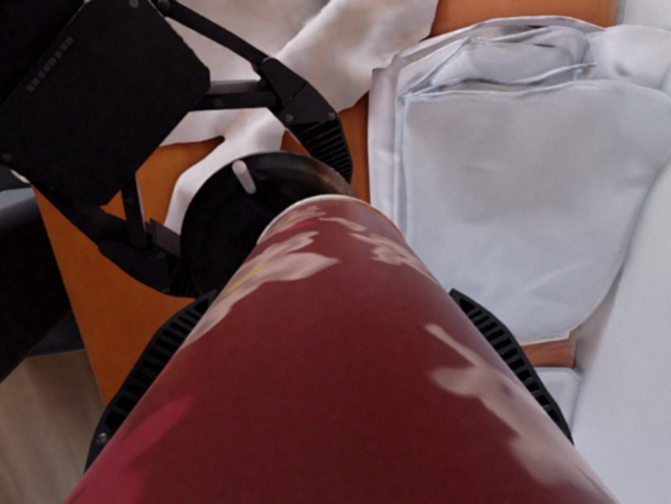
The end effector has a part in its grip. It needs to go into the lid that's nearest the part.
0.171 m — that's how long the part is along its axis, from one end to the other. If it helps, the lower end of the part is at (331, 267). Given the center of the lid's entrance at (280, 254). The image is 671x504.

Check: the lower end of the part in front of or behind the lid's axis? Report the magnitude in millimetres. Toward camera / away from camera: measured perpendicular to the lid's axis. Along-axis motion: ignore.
Behind, 4 mm
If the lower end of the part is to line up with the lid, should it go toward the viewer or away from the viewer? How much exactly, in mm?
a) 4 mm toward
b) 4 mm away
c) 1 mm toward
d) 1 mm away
a
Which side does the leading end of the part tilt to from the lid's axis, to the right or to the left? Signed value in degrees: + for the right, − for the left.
7
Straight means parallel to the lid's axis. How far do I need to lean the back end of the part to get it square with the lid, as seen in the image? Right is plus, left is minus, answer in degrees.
7°
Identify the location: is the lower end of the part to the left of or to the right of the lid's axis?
Right
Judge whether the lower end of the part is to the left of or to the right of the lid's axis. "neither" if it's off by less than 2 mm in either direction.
Right
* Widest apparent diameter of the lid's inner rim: 153 px
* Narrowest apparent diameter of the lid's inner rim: 141 px
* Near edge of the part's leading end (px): (317, 195)
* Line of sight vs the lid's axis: 20 deg
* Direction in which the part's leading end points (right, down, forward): [-0.02, -0.33, 0.94]
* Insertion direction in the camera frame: [-0.14, -0.33, 0.93]
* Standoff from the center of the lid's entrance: 18 mm
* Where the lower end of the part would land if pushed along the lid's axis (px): (326, 253)
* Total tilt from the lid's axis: 7 deg
